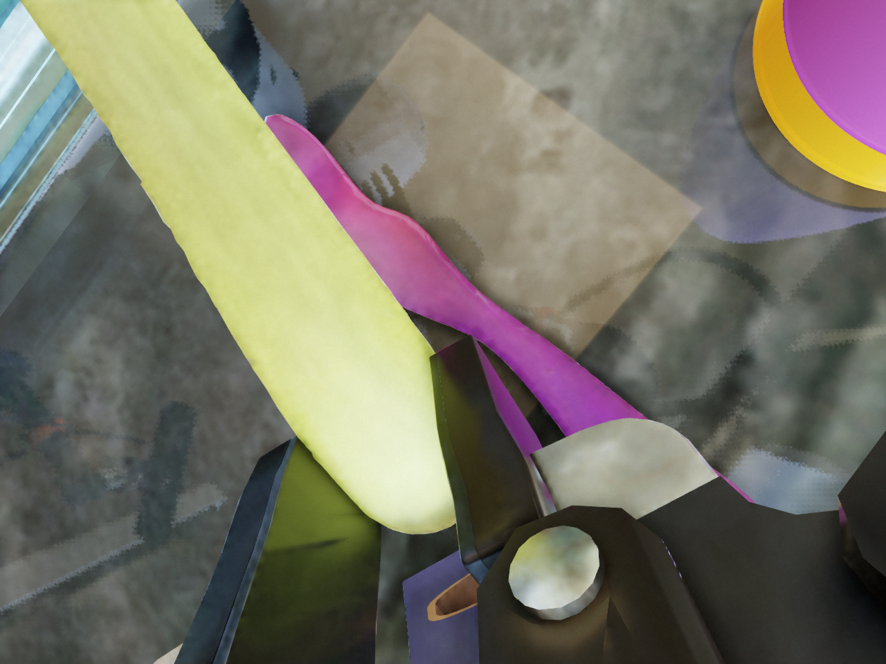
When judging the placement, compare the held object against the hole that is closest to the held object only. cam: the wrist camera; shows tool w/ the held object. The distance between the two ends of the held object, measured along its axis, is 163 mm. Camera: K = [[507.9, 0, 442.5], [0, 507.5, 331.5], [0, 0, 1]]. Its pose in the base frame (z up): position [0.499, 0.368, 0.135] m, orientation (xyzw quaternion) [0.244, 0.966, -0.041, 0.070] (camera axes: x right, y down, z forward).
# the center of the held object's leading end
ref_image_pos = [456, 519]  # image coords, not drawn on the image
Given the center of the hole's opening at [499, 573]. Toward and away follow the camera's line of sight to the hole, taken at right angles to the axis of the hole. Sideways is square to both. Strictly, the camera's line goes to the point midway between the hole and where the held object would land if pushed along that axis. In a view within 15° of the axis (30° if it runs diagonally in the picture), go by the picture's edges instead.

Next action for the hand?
Shift the held object 3.5 mm toward the viewer. Then push it straight in.

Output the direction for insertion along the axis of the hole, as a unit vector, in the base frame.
[0.00, 0.87, -0.49]

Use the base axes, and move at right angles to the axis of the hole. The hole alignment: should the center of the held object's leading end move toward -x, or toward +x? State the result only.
-x

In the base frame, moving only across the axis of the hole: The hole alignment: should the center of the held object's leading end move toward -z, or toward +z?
+z

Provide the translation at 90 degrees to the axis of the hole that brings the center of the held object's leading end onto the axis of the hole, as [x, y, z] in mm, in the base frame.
[-1.6, 1.5, 2.8]
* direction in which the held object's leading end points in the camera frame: [0.49, 0.79, 0.36]
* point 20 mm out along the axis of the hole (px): [438, 489]
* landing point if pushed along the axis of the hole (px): [487, 561]
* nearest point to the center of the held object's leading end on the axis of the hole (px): [468, 530]
